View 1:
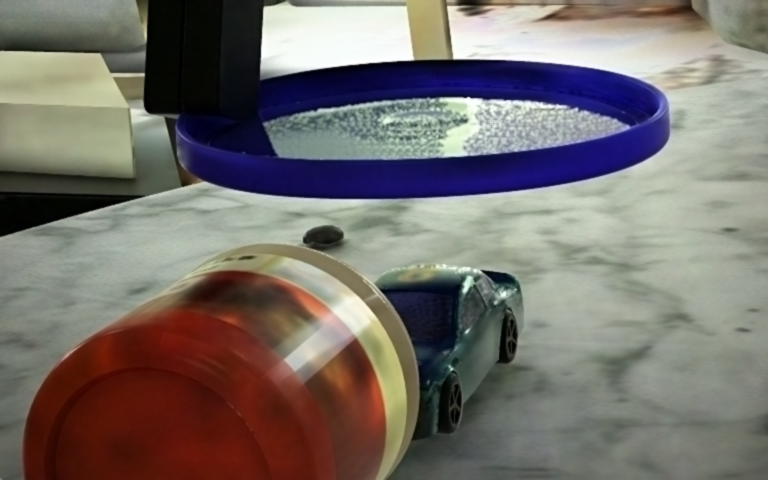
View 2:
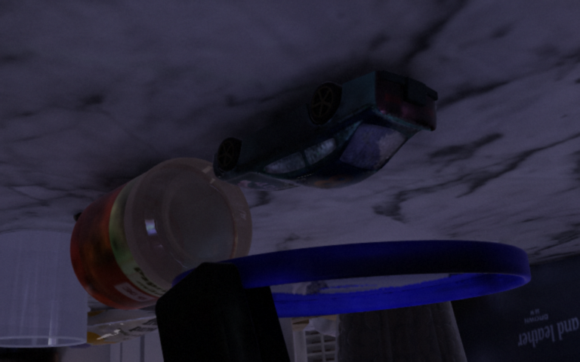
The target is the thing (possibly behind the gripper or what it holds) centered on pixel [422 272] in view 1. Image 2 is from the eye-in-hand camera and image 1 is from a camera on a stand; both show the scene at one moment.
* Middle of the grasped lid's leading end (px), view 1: (423, 144)
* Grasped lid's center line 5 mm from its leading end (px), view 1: (421, 117)
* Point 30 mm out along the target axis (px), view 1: (413, 110)
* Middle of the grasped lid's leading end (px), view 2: (345, 271)
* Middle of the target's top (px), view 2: (334, 181)
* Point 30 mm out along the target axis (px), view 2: (344, 295)
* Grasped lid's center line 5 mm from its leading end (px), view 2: (347, 291)
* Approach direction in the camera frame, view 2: [-0.06, -0.95, 0.32]
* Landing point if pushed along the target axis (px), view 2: (337, 182)
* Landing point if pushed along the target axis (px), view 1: (430, 273)
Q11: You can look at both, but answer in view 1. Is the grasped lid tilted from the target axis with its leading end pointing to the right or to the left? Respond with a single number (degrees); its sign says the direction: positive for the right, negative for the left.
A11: -1
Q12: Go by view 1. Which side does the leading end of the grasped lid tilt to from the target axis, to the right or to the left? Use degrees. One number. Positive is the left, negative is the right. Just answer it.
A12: 1
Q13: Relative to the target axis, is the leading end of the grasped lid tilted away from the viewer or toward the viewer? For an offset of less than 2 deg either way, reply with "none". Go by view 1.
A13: none
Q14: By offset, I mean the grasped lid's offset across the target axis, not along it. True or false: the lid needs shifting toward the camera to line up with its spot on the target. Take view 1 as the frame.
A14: False
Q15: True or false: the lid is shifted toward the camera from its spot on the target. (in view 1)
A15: True
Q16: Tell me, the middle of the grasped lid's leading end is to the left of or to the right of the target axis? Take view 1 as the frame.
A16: Right
